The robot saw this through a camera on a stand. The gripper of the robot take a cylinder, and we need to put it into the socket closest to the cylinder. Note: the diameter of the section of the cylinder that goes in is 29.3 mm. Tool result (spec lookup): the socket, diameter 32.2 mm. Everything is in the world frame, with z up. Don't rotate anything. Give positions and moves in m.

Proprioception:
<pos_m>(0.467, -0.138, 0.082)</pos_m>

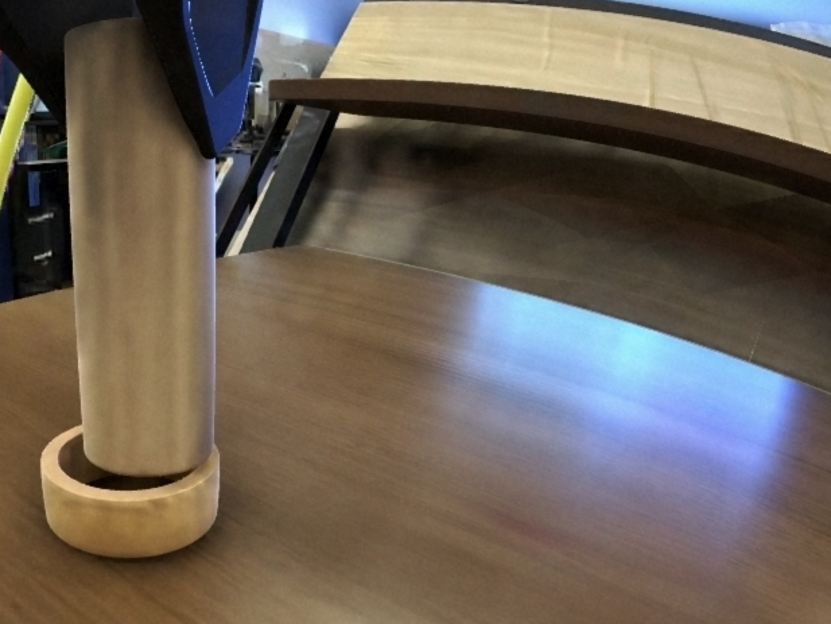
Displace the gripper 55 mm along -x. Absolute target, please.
(0.412, -0.138, 0.082)
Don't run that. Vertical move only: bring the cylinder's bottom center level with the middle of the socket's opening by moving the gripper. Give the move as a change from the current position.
(0.000, 0.000, -0.001)
